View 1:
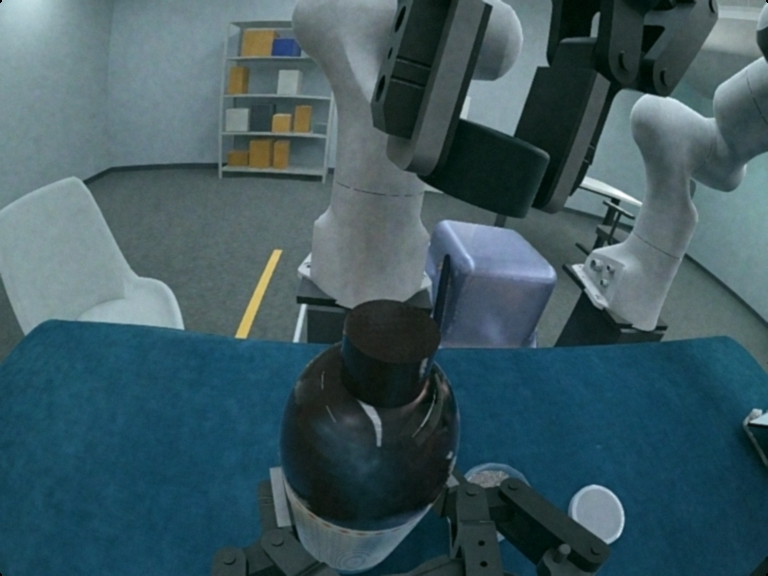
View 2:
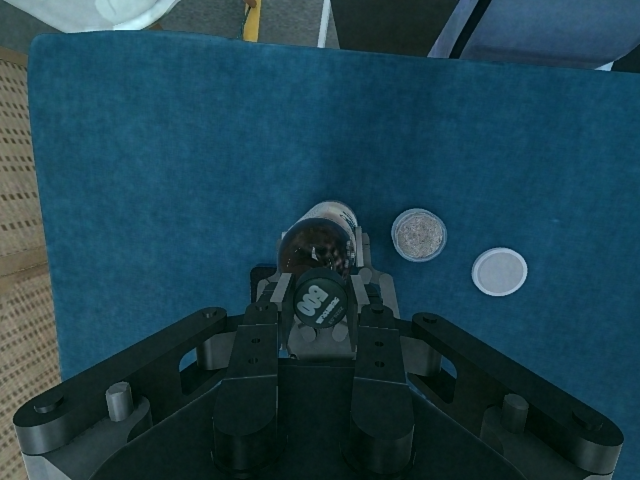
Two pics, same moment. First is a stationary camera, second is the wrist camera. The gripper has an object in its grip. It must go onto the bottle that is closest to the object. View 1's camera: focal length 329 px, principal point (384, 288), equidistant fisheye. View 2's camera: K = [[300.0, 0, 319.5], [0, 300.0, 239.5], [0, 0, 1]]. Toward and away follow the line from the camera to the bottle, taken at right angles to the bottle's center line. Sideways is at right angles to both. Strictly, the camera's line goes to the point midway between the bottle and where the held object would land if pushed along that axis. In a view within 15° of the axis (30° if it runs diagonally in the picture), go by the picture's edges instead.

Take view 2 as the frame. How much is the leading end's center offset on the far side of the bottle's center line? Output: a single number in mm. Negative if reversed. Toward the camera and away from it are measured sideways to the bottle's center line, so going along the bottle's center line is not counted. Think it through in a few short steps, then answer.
View 2: leading end at (320, 291), bottle at (303, 281)
View 1: leading end at (472, 193), bottle at (393, 327)
Let g be the gap along the axis, d the offset away from view 2's camera, and s the offset to the right in view 2
s ≈ 11.8 mm
In view 2 it looks 0.2 mm out along the axis: 0.42 g + 0.91 d - 0.06 s = 0.2
In view 1 it looks 34.3 mm out along the axis: 0.78 g - 0.62 d = 34.3
Solving: g = 32.8 mm, d = -14.1 mm
Answer: -14.1
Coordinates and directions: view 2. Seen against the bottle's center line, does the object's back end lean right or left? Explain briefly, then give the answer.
Leading end at (320, 291)
10 mm back along its center line: (320, 299)
If it were straight, that would be at (318, 299)
The difference has a component of 2.2 px right
At about 1.96 px/mm, that's 2.2 / 1.96 = 1.1 mm
Its back end leans asin(1.1 / 10) = 6° that way, so its leading end points left
Answer: Right
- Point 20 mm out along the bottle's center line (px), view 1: (408, 254)
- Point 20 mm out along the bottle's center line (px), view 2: (296, 294)
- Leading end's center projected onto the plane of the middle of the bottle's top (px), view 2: (327, 270)
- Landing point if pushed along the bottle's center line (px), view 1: (441, 305)
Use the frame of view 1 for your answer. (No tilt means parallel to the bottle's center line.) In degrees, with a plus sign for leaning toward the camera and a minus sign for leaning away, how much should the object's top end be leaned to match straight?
+3°
